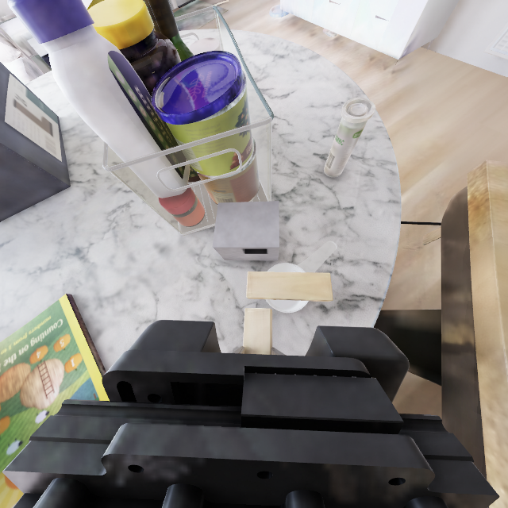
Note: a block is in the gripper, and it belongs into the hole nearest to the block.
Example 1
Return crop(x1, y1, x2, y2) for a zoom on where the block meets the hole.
crop(170, 200, 360, 390)
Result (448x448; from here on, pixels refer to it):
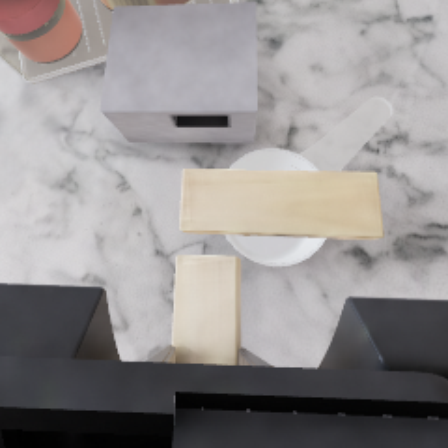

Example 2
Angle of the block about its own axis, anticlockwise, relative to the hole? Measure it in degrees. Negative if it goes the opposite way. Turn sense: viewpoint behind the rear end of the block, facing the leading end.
+6

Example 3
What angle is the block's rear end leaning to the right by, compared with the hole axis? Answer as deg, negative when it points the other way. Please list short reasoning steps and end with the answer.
Leading end at [209, 256]
30 mm back along its center line: [207, 339]
If it were straight, that would be at [206, 339]
The difference has a component of 0.6 px to the right
At about 2.63 px/mm, that's 0.6 / 2.63 = 0.2 mm
Its rear end leans asin(0.2 / 30) = 0° that way
Answer: 0

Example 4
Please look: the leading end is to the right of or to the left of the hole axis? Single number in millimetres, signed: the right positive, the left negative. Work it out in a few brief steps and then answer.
Leading end at [209, 256], hole at [200, 121]
Gap along the axis ≈ 63.2 mm
Pushed straight in, it lands at [213, 111]
Its miss has a component of 12.0 px to the right
Scale that way ≈ 2.09 px/mm
Offset = 12.0 / 2.09 = 5.7 mm
Answer: +5.7

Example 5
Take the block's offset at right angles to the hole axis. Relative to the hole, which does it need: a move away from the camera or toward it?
away

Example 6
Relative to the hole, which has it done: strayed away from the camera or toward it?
toward

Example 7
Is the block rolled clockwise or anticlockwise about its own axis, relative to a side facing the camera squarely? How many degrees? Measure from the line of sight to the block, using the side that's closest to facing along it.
anticlockwise, 11 deg

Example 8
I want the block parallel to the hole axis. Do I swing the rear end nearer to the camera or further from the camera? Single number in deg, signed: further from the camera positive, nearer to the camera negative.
+1

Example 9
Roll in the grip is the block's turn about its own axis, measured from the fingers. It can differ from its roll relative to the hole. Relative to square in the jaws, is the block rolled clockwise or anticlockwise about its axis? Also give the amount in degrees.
anticlockwise, 12 deg

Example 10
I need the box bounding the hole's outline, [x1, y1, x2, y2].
[171, 115, 228, 127]

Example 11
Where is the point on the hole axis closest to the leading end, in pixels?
[195, 256]

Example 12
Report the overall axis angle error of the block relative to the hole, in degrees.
1 deg
